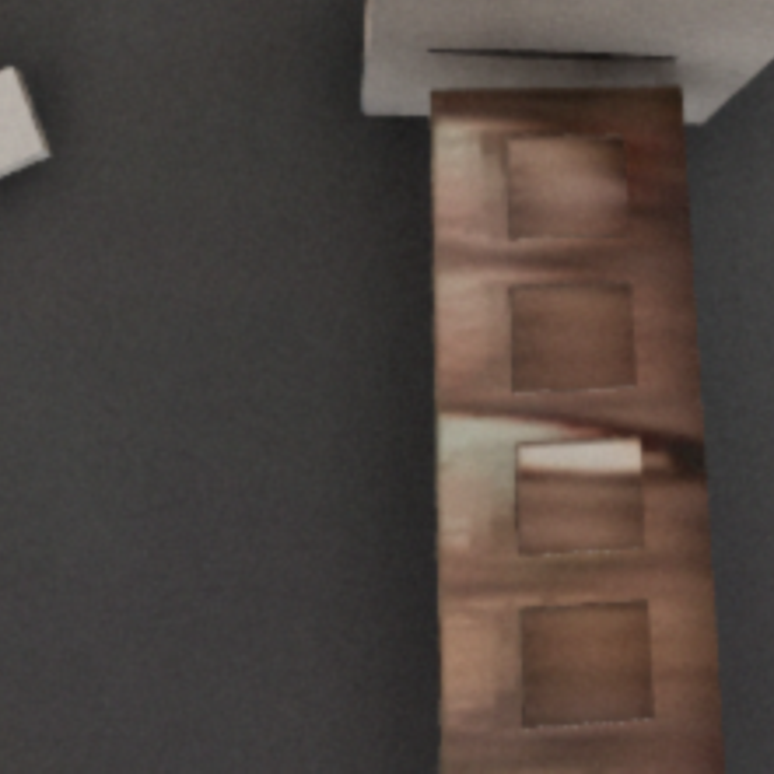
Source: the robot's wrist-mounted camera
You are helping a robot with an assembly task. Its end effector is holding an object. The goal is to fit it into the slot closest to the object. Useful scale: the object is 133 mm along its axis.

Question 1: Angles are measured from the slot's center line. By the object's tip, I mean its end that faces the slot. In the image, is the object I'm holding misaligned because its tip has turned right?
No
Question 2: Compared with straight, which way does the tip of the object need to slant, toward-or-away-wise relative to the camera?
Toward the camera
